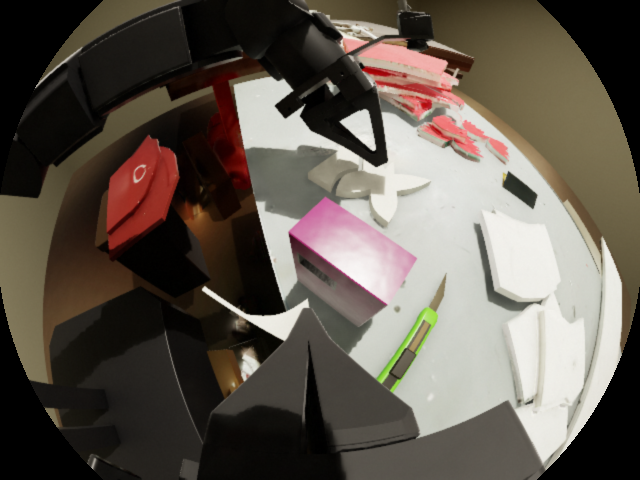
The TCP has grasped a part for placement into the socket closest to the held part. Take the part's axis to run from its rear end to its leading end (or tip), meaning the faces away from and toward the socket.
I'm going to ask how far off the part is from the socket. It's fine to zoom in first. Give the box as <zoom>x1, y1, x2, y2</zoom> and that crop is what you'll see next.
<zoom>270, 230, 370, 330</zoom>
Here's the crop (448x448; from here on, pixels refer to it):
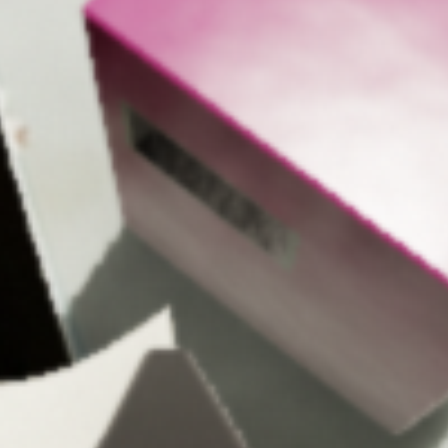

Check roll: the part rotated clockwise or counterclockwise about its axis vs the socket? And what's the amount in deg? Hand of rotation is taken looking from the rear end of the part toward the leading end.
Clockwise, 3°

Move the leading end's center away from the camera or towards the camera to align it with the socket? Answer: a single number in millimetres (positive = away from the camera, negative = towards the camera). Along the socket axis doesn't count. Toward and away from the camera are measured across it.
-1.3

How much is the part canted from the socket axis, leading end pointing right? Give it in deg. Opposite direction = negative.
-13

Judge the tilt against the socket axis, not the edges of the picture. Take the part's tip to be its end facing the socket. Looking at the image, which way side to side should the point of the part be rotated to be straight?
Right
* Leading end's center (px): [169, 315]
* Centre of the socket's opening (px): [206, 187]
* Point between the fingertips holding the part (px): [168, 388]
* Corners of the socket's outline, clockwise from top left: [127, 106], [290, 231], [282, 264], [133, 148]
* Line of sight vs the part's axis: 78°
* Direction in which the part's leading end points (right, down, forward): [0.43, -0.77, 0.46]
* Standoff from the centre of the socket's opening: 15.4 mm
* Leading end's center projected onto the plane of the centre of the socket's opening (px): [247, 227]
